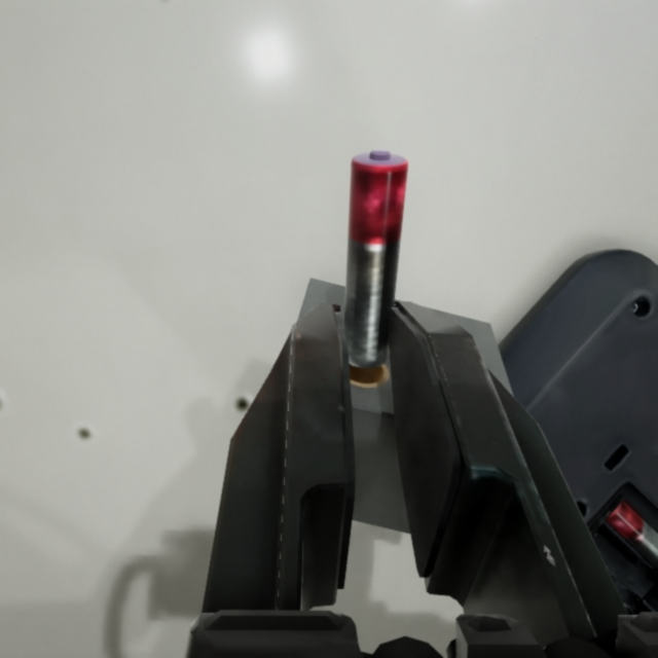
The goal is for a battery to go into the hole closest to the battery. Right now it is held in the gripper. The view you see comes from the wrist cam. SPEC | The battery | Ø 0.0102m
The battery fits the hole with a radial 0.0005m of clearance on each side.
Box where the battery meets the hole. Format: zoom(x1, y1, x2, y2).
zoom(280, 140, 530, 390)
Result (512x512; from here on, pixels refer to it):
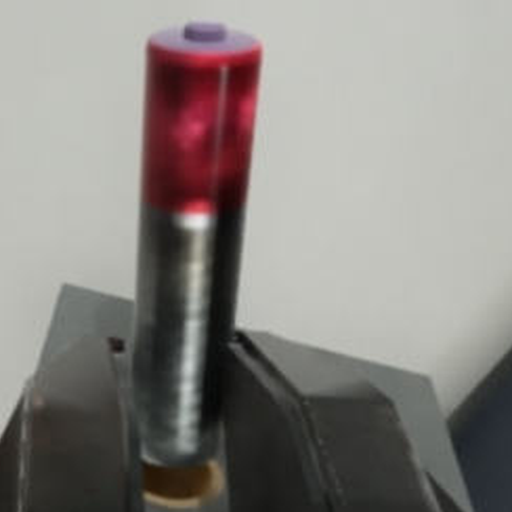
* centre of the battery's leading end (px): (175, 445)
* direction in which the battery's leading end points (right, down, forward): [-0.02, 0.85, 0.53]
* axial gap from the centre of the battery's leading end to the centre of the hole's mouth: 0.0043 m

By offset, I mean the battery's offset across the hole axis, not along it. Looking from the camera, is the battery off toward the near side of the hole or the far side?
Near side

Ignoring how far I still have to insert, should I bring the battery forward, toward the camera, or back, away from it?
I should bring it back.
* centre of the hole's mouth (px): (164, 466)
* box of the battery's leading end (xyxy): [128, 418, 222, 473]

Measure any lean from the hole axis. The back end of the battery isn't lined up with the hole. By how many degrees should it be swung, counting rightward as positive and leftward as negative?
+12°
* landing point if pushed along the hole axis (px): (165, 475)
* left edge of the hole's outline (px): (116, 450)
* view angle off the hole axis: 54°
